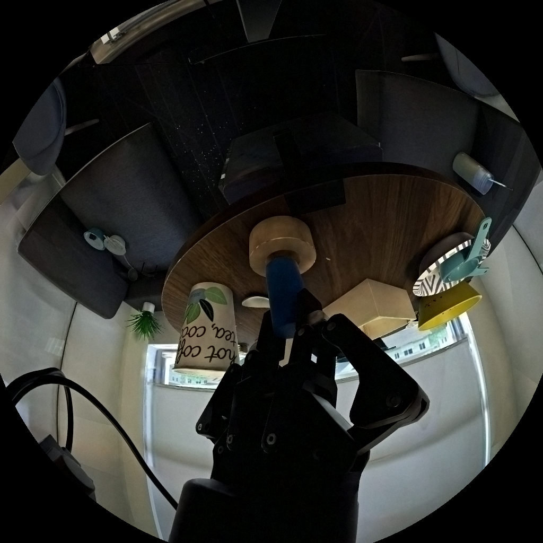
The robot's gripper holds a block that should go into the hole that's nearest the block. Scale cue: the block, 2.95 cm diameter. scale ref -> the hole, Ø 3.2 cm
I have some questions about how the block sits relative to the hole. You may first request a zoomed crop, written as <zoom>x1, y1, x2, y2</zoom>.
<zoom>210, 210, 360, 360</zoom>
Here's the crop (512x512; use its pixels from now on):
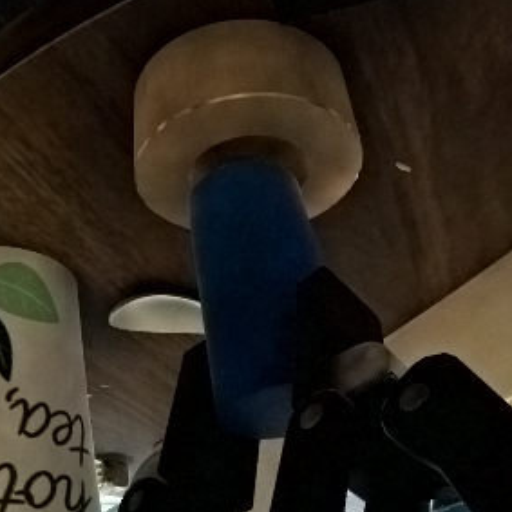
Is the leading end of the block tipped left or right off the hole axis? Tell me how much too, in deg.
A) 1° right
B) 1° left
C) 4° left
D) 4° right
C
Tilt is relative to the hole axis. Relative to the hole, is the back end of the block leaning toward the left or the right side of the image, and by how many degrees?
Toward the right side, 4 degrees
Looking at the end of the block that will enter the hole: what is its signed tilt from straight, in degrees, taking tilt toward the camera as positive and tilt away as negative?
-6°
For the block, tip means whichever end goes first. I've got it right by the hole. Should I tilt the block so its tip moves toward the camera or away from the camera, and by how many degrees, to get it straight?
Tip toward the camera, 6°
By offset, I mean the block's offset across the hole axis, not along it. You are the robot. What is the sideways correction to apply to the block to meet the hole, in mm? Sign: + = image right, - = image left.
+2.2 mm
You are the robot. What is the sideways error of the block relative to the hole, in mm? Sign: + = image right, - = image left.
-2.2 mm
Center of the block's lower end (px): (244, 200)
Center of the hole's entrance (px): (249, 174)
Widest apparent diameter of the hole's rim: 121 px
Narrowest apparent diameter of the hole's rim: 73 px
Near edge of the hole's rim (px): (245, 136)
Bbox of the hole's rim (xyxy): [189, 135, 309, 209]
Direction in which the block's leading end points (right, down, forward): [-0.12, -0.75, 0.65]
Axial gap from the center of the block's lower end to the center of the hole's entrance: 8.1 mm
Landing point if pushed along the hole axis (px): (241, 175)
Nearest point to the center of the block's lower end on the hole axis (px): (252, 199)
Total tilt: 7°
